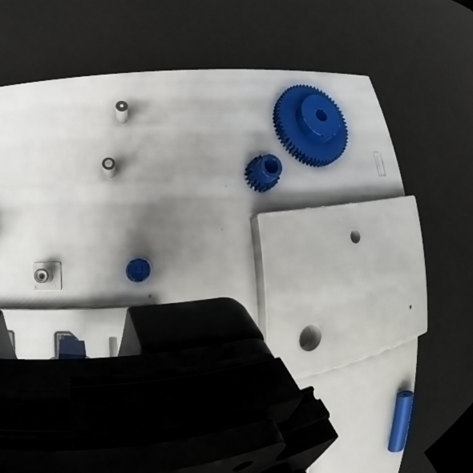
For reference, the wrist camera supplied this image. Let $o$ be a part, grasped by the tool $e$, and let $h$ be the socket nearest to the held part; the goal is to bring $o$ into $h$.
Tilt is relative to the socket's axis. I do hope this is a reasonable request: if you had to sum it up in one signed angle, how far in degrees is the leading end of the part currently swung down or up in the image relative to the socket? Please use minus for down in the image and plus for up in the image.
+15°
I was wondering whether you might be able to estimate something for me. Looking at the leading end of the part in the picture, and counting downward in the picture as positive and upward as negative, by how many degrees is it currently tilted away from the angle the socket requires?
-15°
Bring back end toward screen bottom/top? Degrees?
Toward screen top, 15°
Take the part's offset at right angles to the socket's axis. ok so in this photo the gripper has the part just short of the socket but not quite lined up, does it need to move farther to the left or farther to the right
farther to the left
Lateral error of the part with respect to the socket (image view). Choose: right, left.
Right
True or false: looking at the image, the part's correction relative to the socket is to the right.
False
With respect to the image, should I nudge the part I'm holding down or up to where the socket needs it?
down
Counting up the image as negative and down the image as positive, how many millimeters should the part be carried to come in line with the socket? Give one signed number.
+4.9 mm
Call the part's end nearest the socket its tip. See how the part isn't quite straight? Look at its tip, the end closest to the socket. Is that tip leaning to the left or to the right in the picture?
Left
